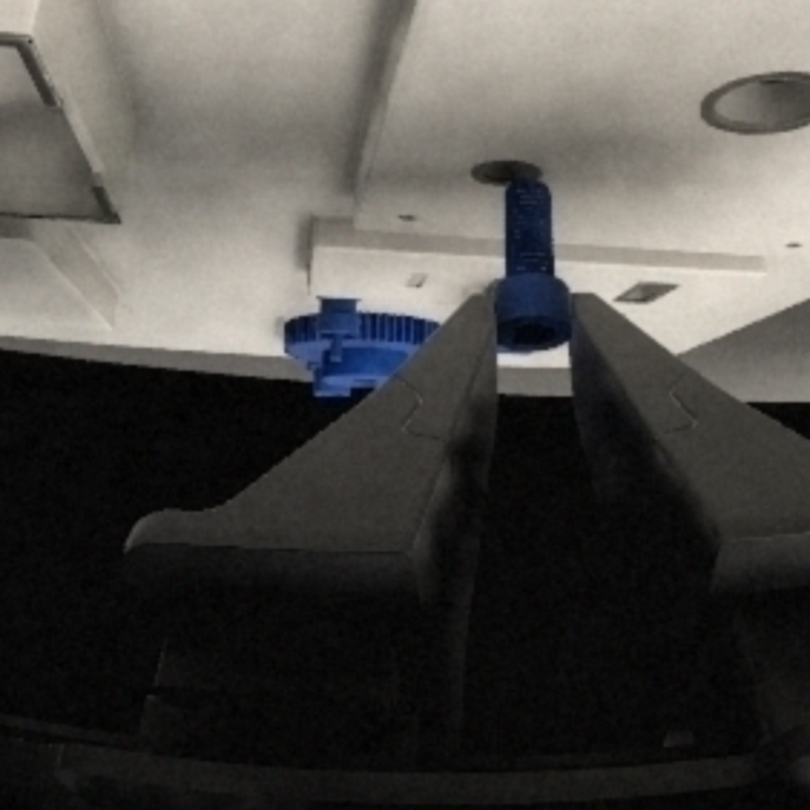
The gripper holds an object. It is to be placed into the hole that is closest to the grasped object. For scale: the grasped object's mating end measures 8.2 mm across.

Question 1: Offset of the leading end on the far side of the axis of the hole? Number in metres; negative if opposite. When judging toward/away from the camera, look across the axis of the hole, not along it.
0.0001

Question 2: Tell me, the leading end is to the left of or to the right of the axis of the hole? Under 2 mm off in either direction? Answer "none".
right

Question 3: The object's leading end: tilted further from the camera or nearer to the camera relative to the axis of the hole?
further

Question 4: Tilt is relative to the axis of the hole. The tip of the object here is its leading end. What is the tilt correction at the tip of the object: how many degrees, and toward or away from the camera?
17° toward the camera

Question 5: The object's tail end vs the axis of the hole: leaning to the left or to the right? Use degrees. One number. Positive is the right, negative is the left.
1
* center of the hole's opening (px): (506,173)
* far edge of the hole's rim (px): (506,182)
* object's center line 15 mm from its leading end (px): (530,264)
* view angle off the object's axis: 53°
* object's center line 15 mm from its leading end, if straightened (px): (528,275)
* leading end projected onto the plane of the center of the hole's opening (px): (527,173)
